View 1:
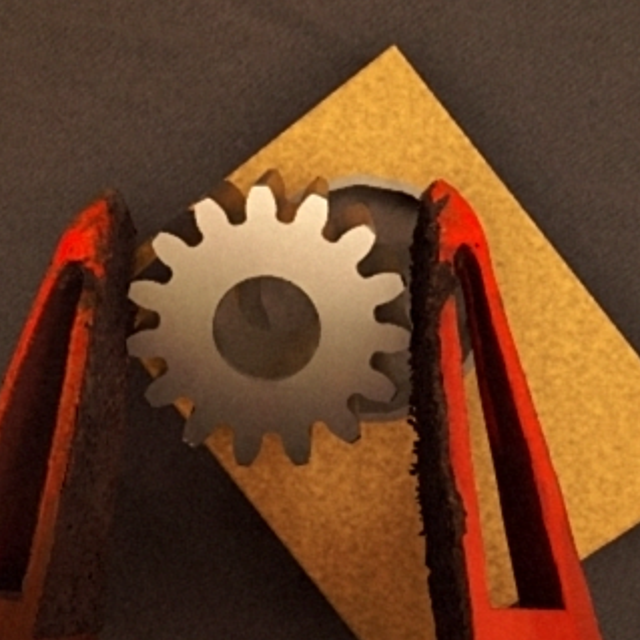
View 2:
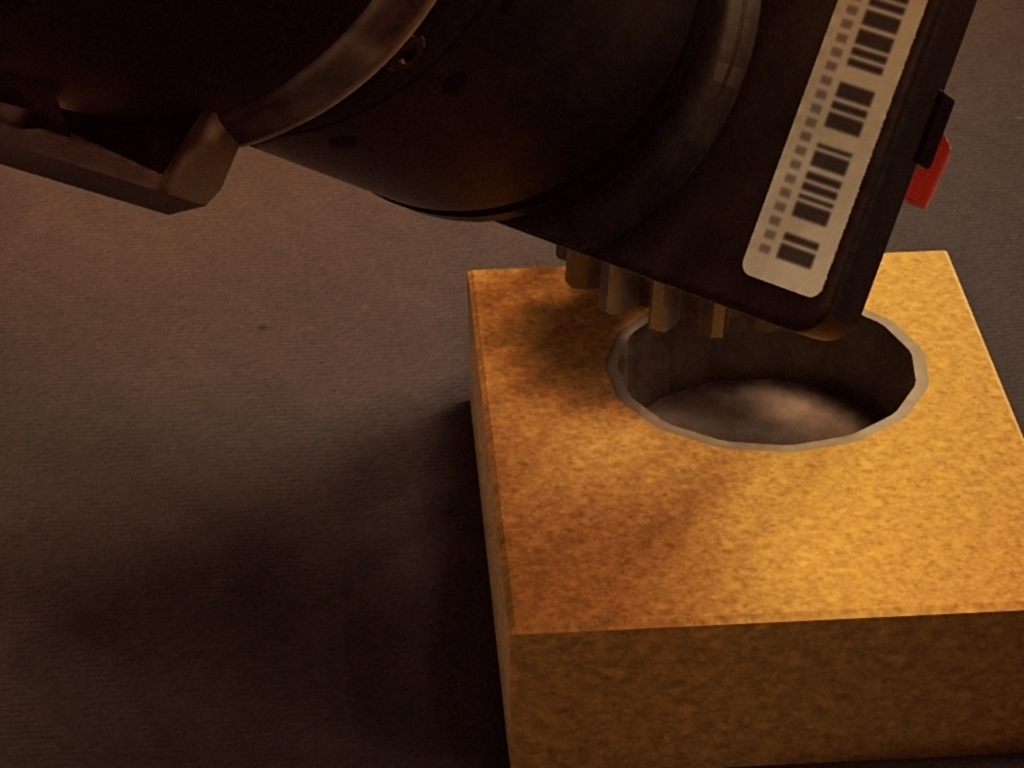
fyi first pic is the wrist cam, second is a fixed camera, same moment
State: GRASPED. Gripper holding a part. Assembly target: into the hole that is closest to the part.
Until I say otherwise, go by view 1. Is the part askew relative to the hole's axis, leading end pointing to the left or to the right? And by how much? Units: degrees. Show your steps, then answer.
Leading end at [277, 289]
20 mm back along its center line: [269, 319]
If it were straight, that would be at [260, 319]
The difference has a component of 8.6 px to the right
At about 6.54 px/mm, that's 8.6 / 6.54 = 1.3 mm
Its rear end leans asin(1.3 / 20) = 4° that way, so its leading end points to the left
So: left, 4°

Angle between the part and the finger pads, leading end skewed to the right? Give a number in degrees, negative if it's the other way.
0

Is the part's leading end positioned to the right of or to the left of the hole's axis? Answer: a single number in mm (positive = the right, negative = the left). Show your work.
Leading end at [277, 289], hole at [362, 300]
Gap along the axis ≈ 10.9 mm
Pushed straight in, it lands at [285, 276]
Its miss has a component of 77.6 px to the left
Scale that way ≈ 5.33 px/mm
Offset = 77.6 / 5.33 = 14.6 mm
So: -14.6

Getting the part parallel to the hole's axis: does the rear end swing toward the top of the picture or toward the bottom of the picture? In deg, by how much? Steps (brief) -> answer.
Leading end at [277, 289]
20 mm back along its center line: [269, 319]
If it were straight, that would be at [260, 319]
The difference has a component of 0.5 px toward the top of the picture
At about 6.46 px/mm, that's 0.5 / 6.46 = 0.1 mm
Its rear end leans asin(0.1 / 20) = 0° that way
So: 0°

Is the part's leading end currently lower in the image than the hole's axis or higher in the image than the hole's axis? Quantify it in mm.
higher, 4.2 mm

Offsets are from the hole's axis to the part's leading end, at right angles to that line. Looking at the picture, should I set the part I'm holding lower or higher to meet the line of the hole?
lower

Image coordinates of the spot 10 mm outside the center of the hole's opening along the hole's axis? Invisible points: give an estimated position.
[361, 314]

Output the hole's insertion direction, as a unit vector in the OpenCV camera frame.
[0.12, -0.10, 0.99]

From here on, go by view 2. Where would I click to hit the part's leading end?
[698, 263]

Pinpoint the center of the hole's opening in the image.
[766, 366]

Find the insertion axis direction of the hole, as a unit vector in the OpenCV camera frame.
[0.01, 0.86, 0.51]

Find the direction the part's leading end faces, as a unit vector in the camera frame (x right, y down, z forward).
[-0.05, 0.84, 0.54]

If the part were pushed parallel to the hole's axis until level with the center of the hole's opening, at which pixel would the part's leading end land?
[697, 327]

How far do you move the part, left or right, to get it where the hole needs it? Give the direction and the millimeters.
10.5 mm right

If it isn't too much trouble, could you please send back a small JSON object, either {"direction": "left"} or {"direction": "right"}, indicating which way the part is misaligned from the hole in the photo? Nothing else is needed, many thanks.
{"direction": "left"}
